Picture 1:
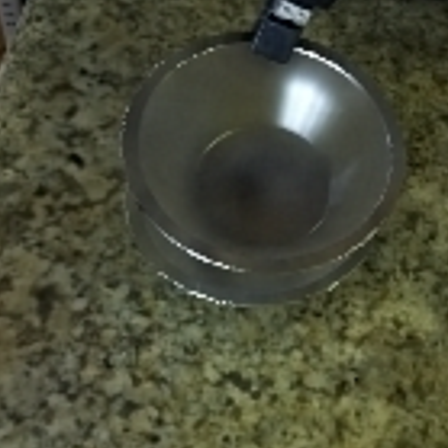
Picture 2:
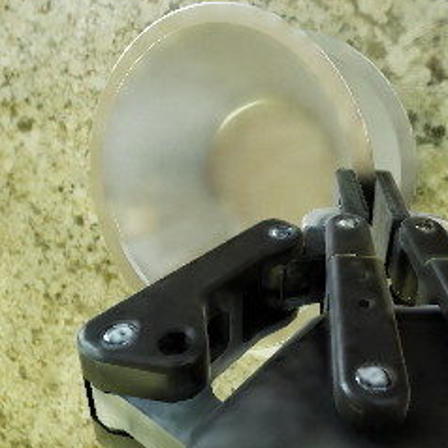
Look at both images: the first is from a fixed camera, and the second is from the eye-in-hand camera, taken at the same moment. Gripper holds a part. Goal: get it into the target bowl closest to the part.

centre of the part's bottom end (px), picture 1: (260, 187)
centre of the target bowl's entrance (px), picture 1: (257, 194)
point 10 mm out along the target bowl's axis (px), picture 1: (258, 183)
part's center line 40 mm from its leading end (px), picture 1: (267, 151)
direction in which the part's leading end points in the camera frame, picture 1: [-0.22, 0.45, 0.86]
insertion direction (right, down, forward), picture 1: [-0.18, 0.59, 0.79]
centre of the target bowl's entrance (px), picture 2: (275, 170)
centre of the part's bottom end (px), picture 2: (271, 174)
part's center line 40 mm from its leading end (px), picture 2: (222, 182)
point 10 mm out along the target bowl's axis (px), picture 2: (268, 171)
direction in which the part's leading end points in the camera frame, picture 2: [0.44, -0.13, 0.89]
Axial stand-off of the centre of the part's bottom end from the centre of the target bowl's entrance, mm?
Can't tell exactly from this far: probably 0 to 18 mm. A closer look would settle it.
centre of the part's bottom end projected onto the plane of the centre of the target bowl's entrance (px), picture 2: (276, 173)
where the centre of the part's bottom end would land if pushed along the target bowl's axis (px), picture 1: (260, 193)
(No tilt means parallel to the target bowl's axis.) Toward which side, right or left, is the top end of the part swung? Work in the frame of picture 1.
right
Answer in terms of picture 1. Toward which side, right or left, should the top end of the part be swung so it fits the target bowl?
left
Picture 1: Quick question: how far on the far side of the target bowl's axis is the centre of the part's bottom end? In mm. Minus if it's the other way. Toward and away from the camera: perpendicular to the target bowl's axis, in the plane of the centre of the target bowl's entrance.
+1
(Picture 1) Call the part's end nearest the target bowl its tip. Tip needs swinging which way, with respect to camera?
Toward the camera.
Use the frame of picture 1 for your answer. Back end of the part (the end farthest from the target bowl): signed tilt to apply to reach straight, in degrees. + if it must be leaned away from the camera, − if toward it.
9°
